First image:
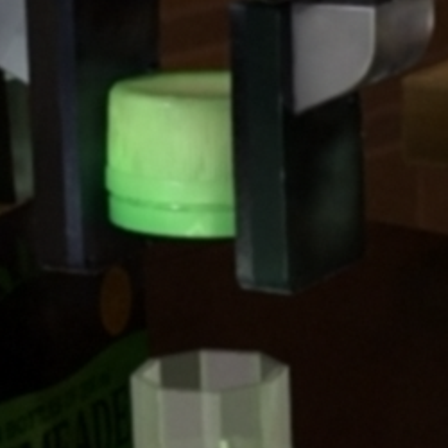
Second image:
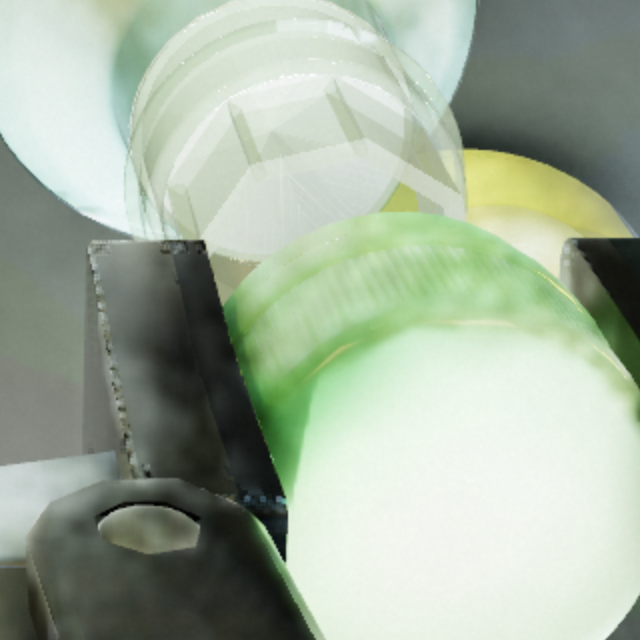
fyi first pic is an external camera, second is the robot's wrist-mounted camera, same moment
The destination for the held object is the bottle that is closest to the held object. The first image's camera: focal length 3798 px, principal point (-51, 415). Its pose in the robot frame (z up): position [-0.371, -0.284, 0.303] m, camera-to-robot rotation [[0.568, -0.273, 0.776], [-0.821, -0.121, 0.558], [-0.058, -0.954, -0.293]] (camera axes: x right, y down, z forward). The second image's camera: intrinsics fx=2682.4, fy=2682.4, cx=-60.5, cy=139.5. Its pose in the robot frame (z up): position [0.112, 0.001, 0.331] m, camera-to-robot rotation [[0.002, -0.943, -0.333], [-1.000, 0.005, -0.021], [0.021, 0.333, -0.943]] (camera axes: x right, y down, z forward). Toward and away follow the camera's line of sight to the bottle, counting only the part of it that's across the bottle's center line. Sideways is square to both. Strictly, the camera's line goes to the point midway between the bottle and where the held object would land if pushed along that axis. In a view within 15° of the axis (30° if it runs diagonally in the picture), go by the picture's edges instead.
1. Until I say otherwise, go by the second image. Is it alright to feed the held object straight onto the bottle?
Not yet. Tilt the held object's tail end 2° left and 3° away from the camera, pivoting on its leading end. Then push it straight on.

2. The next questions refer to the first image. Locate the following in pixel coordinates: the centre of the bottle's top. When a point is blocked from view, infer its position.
(209, 370)

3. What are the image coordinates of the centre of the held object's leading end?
(205, 218)

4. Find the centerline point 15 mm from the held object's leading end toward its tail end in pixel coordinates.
(206, 105)

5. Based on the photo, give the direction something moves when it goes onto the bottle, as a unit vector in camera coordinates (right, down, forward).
[0.06, 0.95, 0.29]

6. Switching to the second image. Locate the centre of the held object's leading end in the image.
(389, 402)

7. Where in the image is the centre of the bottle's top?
(334, 278)

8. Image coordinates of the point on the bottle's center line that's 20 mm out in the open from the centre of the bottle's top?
(385, 400)

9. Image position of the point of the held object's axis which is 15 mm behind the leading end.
(441, 497)

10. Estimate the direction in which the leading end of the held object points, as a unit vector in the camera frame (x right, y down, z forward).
[-0.03, -0.27, 0.96]

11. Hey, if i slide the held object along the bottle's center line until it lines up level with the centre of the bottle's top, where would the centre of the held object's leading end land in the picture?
(336, 275)

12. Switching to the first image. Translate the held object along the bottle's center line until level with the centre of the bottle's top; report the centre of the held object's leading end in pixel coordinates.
(211, 370)

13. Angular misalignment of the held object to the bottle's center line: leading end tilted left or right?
left

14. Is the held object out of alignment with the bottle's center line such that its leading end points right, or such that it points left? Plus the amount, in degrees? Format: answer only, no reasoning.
left, 3°

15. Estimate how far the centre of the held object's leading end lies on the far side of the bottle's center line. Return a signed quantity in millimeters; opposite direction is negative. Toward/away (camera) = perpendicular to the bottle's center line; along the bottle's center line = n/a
0
